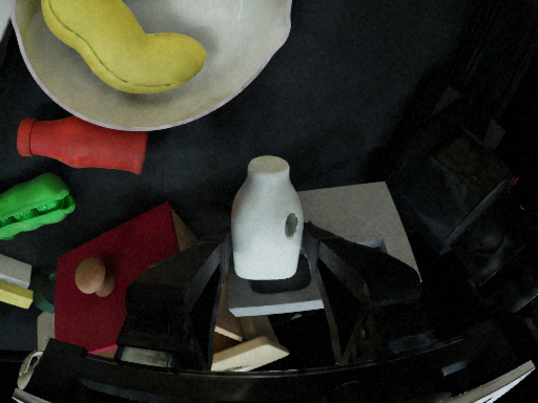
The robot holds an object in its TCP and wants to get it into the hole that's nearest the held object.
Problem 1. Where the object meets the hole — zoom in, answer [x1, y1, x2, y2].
[190, 140, 380, 330]
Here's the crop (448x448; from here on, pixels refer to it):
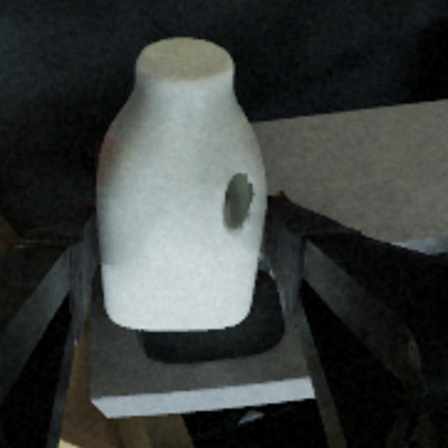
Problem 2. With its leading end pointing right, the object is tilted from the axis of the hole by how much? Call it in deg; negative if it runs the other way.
-12
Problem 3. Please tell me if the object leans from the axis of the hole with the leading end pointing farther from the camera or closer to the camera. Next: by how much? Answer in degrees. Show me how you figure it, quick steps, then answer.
Leading end at [177, 289]
50 mm back along its center line: [182, 141]
If it were straight, that would be at [145, 187]
The difference has a component of 42.3 px farther from the camera
At about 3.7 px/mm, that's 42.3 / 3.7 = 11.4 mm
Its back end leans asin(11.4 / 50) = 13° that way, so its leading end points closer to the camera
Answer: 13° closer
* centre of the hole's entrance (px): [209, 305]
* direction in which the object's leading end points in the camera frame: [-0.03, 0.81, 0.59]
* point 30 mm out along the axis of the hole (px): [198, 258]
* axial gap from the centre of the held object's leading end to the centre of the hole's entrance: 12.6 mm
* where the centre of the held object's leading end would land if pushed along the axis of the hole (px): [182, 307]
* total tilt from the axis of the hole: 18°
